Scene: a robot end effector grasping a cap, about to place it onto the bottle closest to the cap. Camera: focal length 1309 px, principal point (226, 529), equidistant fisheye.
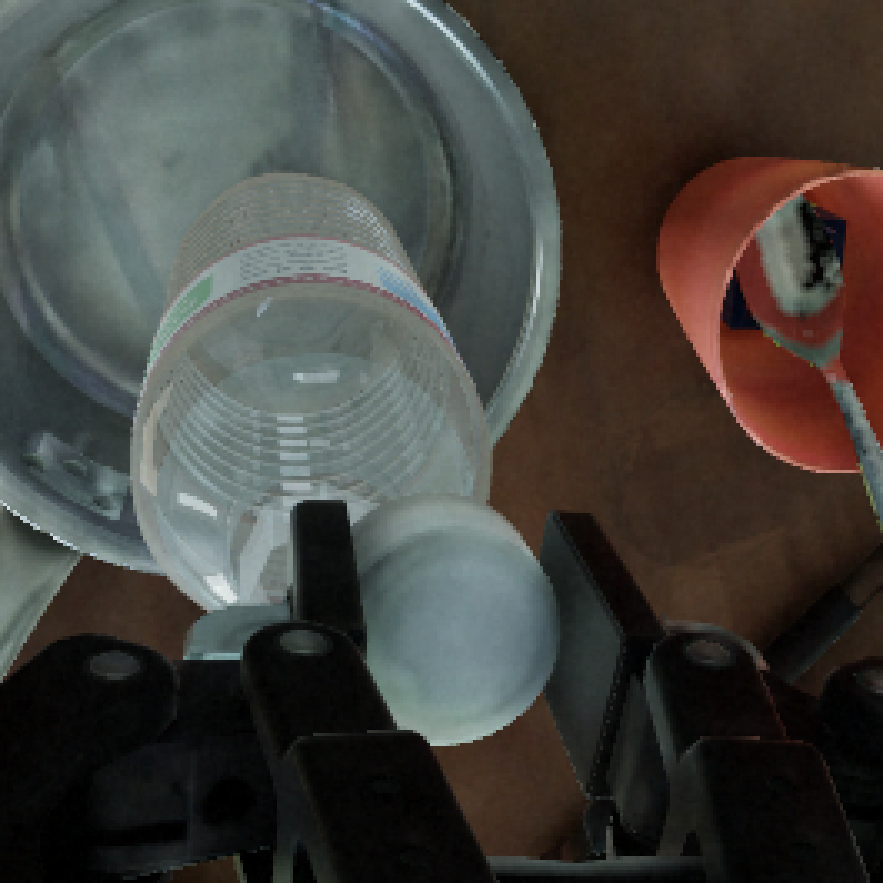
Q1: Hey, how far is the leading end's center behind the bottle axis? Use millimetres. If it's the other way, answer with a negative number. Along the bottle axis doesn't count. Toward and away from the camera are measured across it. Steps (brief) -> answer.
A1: Leading end at (428, 597), bottle at (325, 598)
Gap along the axis ≈ 9.4 mm
Pushed straight on, it lands at (420, 566)
Its miss has a component of 13.9 px toward the viewer
Scale that way ≈ 6.23 px/mm
Offset = 13.9 / 6.23 = 2.2 mm
Answer: -2.2
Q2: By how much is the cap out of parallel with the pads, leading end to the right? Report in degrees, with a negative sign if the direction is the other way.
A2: 0
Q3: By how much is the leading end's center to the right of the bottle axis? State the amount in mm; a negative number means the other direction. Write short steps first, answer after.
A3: Leading end at (428, 597), bottle at (325, 598)
Gap along the axis ≈ 9.4 mm
Pushed straight on, it lands at (420, 566)
Its miss has a component of 99.7 px to the right
Scale that way ≈ 7.02 px/mm
Offset = 99.7 / 7.02 = 14.2 mm
Answer: 14.2
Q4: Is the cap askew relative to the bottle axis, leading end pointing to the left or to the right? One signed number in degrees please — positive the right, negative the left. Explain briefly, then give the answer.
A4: Leading end at (428, 597)
10 mm back along its center line: (440, 624)
If it were straight, that would be at (438, 633)
The difference has a component of 4.0 px to the right
At about 7.75 px/mm, that's 4.0 / 7.75 = 0.5 mm
Its back end leans asin(0.5 / 10) = 3° that way, so its leading end points to the left
Answer: -3
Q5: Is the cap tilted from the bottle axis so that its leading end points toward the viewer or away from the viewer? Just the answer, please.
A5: away
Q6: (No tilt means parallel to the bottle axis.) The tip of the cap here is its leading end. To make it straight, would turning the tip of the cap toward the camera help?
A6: Yes
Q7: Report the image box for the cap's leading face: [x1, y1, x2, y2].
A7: [318, 490, 536, 698]
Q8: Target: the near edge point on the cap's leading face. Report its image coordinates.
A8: (410, 492)
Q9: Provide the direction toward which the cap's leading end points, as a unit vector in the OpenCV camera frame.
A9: [-0.01, -0.29, 0.96]
